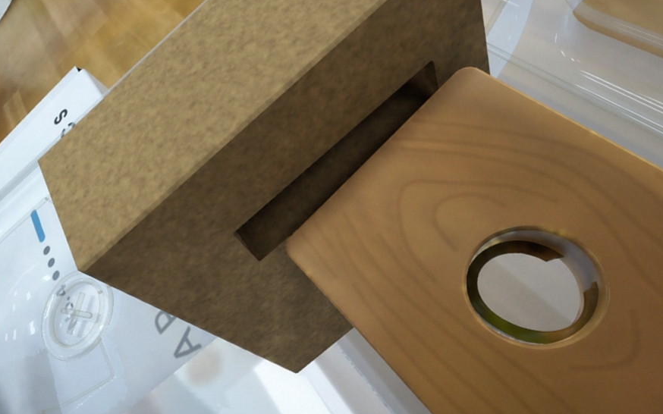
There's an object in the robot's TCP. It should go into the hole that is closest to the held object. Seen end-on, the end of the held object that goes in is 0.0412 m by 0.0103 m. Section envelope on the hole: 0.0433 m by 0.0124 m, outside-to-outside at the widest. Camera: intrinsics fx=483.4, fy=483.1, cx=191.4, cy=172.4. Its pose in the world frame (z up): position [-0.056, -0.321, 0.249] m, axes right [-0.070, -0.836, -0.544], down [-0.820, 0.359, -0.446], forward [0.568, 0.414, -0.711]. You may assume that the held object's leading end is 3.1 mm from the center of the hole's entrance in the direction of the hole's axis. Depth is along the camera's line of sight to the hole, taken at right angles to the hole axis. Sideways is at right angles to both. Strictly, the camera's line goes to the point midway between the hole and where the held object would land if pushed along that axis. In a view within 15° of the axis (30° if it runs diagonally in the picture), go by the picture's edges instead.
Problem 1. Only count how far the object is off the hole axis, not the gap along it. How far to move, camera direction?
0.8 mm toward the camera.
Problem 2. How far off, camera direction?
0.8 mm too far from the camera.
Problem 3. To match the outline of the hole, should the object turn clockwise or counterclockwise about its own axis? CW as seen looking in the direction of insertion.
Clockwise
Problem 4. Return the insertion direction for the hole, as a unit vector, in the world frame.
[0.90, 0.44, 0.00]
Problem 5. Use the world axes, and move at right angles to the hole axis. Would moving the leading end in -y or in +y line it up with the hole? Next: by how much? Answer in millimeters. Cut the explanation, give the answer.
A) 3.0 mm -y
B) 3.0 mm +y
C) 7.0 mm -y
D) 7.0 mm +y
B
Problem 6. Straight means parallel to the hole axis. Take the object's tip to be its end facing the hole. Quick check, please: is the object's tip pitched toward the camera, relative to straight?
Yes
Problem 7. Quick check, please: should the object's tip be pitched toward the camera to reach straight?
No
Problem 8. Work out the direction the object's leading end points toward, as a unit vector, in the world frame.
[0.87, 0.47, 0.15]
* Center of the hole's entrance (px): (339, 168)
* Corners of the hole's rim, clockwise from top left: (228, 236), (432, 59), (443, 103), (259, 261)
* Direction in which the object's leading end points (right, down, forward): [-0.54, -0.61, 0.59]
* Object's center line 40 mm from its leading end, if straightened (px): (613, 374)
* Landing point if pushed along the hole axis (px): (354, 156)
